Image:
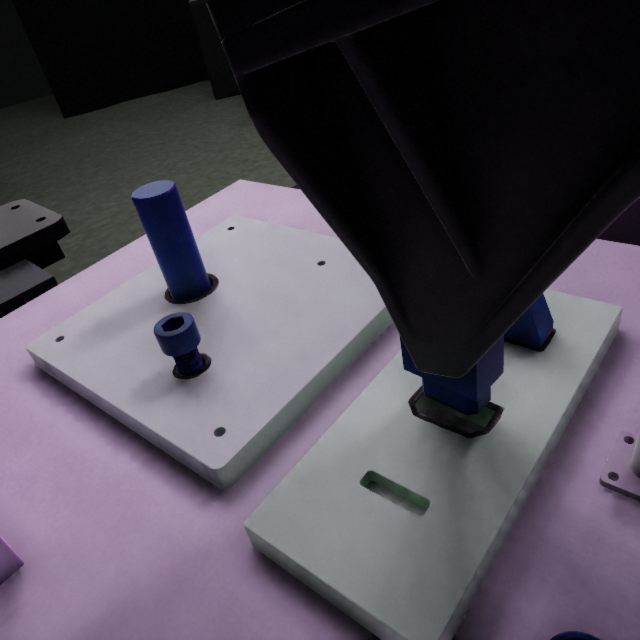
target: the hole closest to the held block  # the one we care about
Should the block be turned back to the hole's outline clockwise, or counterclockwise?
counterclockwise
